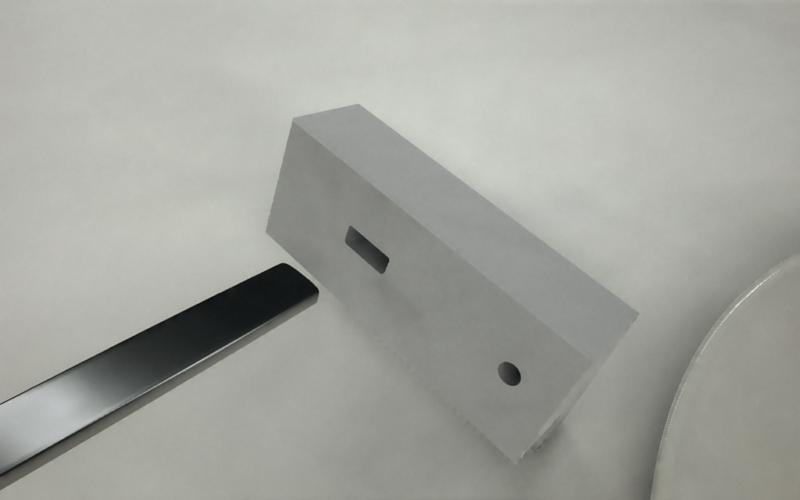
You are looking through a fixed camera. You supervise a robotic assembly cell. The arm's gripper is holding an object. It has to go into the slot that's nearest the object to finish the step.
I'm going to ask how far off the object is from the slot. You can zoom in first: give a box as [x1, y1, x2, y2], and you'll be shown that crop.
[120, 100, 500, 480]
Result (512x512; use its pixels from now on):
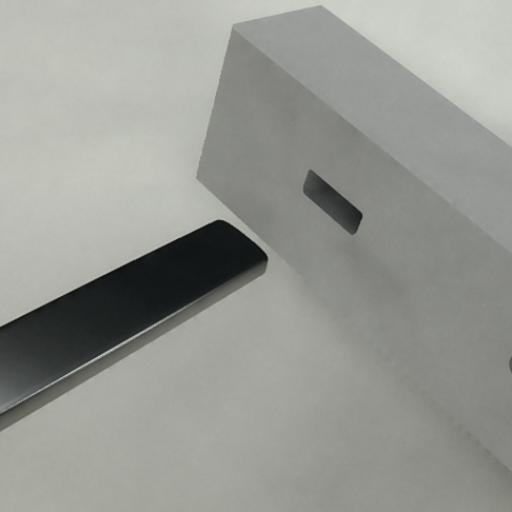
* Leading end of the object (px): [245, 243]
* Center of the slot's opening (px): [331, 202]
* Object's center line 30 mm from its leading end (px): [74, 339]
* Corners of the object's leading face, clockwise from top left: [221, 215], [273, 257], [269, 272], [218, 231]
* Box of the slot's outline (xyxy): [301, 168, 363, 237]
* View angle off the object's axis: 55 degrees
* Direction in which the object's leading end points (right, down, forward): [0.61, -0.37, 0.70]
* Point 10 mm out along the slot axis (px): [290, 221]
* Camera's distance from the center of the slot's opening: 14.8 cm

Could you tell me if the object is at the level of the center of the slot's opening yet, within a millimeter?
No
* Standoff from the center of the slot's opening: 0.022 m
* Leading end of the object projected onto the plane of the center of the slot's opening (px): [341, 199]

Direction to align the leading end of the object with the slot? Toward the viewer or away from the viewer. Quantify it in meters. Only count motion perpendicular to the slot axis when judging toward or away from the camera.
Away, 0.003 m
